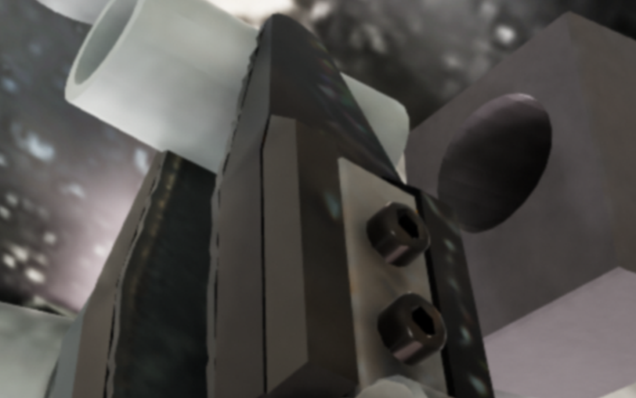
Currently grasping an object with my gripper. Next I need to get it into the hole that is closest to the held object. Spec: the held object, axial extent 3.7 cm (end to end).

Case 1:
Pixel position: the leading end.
(354, 160)
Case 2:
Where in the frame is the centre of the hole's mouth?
(491, 162)
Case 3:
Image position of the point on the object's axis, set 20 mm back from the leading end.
(227, 94)
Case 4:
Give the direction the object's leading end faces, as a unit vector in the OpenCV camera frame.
[0.78, 0.45, 0.44]
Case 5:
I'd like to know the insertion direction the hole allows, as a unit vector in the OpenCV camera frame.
[0.83, 0.31, 0.47]
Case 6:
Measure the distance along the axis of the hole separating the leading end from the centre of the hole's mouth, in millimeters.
19.3
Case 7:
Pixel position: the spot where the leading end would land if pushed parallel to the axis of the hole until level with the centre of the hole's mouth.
(468, 197)
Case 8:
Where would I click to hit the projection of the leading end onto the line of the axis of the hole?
(376, 123)
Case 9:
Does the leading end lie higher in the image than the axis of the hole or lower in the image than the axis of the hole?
lower
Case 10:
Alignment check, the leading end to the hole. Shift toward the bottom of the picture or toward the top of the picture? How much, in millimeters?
5.5 mm up
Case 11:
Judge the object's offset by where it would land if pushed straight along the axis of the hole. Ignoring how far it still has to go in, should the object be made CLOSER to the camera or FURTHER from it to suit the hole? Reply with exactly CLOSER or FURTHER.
CLOSER
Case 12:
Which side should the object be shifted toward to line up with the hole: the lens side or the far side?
the lens side
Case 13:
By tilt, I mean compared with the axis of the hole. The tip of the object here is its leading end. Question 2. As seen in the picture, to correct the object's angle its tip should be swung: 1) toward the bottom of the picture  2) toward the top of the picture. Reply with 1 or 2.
2
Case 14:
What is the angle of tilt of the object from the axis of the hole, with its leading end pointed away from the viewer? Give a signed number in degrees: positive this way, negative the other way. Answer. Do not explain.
-0.8
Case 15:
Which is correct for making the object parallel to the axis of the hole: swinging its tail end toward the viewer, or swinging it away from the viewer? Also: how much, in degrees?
0.8° toward
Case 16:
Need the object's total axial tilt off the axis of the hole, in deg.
8.7
